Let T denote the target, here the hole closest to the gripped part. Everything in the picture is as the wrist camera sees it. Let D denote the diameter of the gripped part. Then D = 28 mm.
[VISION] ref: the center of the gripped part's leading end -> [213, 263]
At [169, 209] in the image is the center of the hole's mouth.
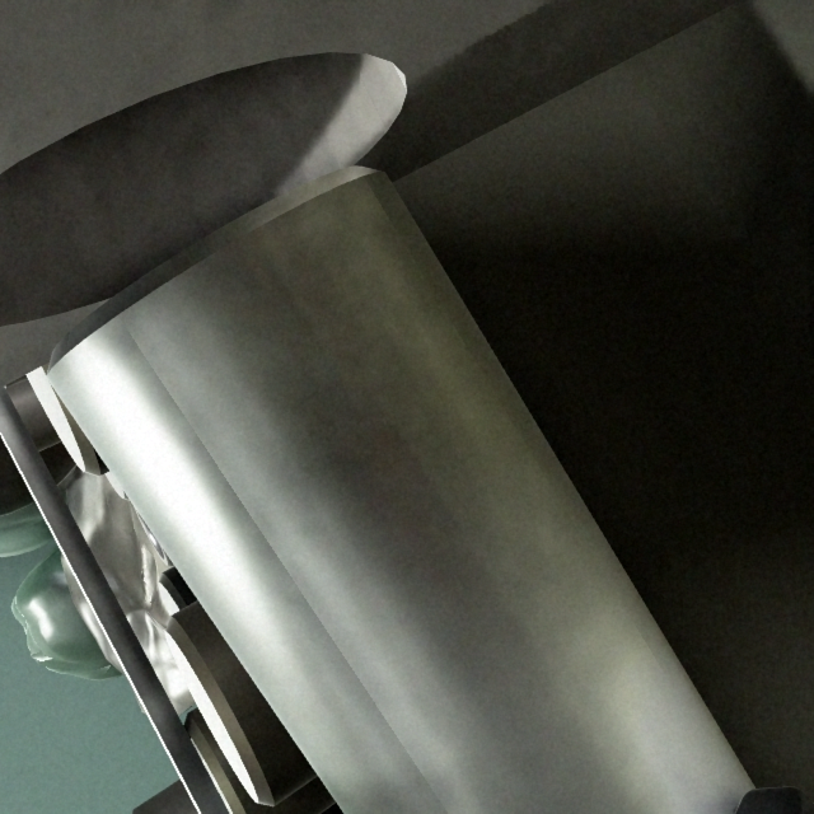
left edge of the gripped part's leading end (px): [42, 366]
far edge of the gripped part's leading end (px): [219, 281]
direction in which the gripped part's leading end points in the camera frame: [-0.52, -0.84, -0.13]
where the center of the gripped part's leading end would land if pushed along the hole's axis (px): [200, 239]
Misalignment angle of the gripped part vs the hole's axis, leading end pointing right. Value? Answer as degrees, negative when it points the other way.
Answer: -6
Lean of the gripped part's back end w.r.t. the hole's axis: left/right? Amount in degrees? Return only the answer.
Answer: 6 degrees right
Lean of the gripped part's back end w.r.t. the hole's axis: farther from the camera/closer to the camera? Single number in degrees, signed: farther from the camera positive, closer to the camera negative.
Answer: +5
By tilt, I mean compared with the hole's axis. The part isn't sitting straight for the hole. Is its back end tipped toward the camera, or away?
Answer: Away
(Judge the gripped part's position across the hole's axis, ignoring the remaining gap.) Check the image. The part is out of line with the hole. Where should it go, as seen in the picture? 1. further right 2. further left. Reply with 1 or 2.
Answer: 2
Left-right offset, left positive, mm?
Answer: -0.9 mm
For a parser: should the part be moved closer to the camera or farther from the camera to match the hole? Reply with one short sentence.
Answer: It should be moved closer to the camera.
